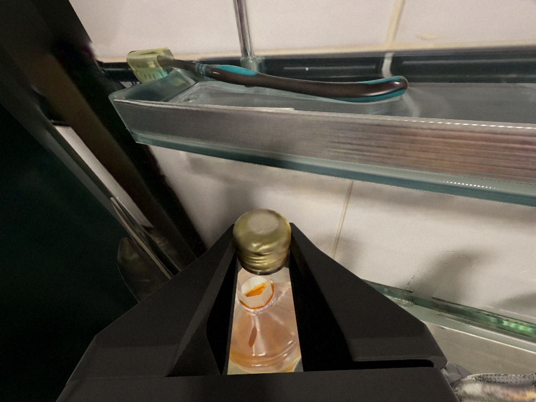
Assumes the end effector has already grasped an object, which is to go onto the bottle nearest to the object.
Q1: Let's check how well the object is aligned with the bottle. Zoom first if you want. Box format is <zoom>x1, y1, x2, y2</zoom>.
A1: <zoom>220, 190, 340, 310</zoom>
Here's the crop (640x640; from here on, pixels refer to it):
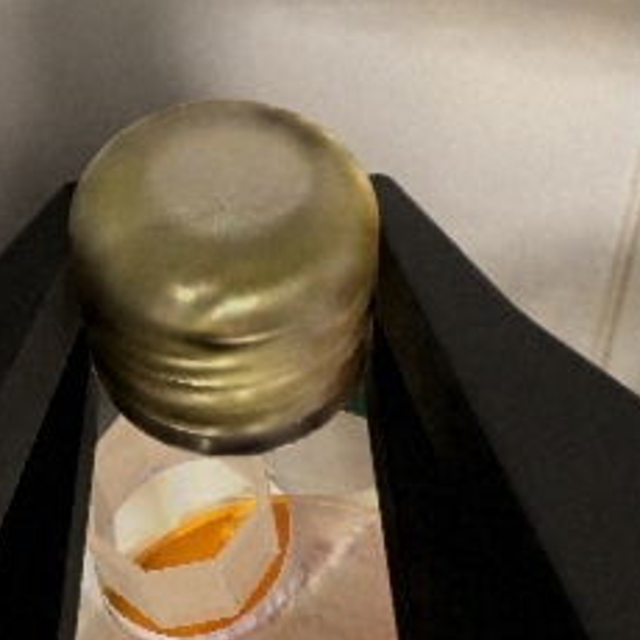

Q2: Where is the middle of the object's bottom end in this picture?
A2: (230, 319)

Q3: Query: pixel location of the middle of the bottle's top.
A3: (173, 481)

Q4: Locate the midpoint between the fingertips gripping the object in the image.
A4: (228, 223)

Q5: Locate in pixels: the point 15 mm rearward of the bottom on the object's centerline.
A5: (229, 233)

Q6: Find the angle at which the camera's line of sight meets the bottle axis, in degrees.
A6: 25.6°

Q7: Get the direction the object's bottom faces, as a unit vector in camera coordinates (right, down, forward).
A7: [-0.01, 0.69, 0.72]

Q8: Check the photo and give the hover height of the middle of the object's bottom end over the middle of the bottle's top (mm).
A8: 29.9 mm

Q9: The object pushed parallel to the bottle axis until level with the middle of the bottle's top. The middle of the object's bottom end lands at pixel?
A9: (259, 453)

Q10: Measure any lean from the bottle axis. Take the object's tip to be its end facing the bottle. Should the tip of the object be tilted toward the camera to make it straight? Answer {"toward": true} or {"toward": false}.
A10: {"toward": true}

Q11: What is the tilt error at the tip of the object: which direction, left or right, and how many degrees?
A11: Left, 5.7°

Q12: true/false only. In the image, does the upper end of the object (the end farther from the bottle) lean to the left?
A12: false

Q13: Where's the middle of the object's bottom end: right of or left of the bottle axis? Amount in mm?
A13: Right, 10.7 mm

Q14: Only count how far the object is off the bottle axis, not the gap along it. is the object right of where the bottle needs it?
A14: yes
